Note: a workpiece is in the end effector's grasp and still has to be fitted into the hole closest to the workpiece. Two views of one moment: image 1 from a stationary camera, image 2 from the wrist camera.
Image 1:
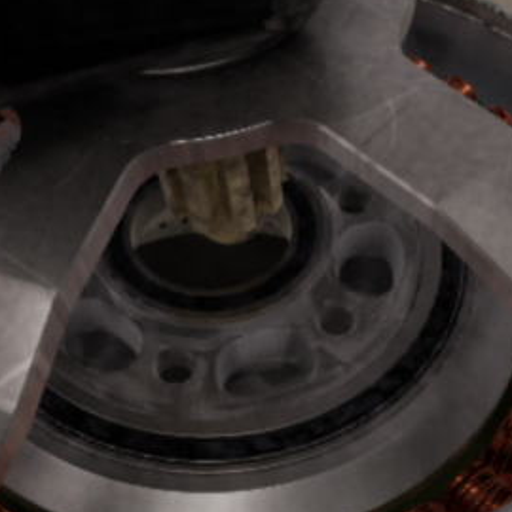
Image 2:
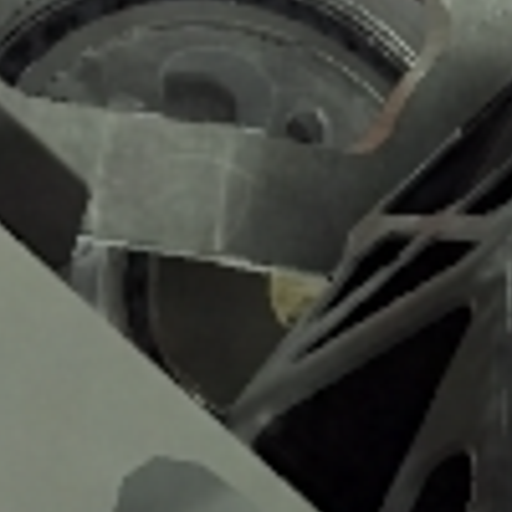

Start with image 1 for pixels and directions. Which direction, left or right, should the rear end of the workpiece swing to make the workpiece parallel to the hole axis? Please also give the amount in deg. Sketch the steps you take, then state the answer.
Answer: Leading end at (231, 216)
10 mm back along its center line: (217, 145)
If it were straight, that would be at (229, 134)
The difference has a component of 12.0 px left
At about 12.23 px/mm, that's 12.0 / 12.23 = 1.0 mm
Its rear end leans asin(1.0 / 10) = 6° that way, so its leading end points right
Answer: 6° right
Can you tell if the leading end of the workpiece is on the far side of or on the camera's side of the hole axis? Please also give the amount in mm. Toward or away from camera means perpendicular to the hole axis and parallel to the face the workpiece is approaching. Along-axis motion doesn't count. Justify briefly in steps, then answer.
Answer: Image 1: leading end at (231, 216), hole at (210, 225)
Image 2: leading end at (307, 289), hole at (254, 302)
Let g be the gap along the axis, d the offset away from image 1's camera, and s the offset to the right in image 1
s ≈ 2.0 mm
In image 1 it looks 0.7 mm out along the axis: 0.67 g + 0.74 d - 0.01 s = 0.7
In image 2 it looks 3.6 mm out along the axis: 0.56 g - 0.38 d + 0.74 s = 3.6
Solving: g = 2.8 mm, d = -1.5 mm
Answer: 1.5 mm to the camera's side
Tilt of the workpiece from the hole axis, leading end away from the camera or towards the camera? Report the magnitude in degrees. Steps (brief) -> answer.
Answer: Leading end at (231, 216)
10 mm back along its center line: (217, 145)
If it were straight, that would be at (229, 134)
The difference has a component of 9.4 px towards the camera
At about 8.23 px/mm, that's 9.4 / 8.23 = 1.1 mm
Its rear end leans asin(1.1 / 10) = 6° that way, so its leading end points away from the camera
Answer: 6° away
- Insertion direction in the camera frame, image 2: [-0.59, 0.26, 0.77]
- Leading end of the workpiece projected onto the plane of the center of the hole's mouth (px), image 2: (284, 297)
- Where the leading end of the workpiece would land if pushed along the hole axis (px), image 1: (232, 236)
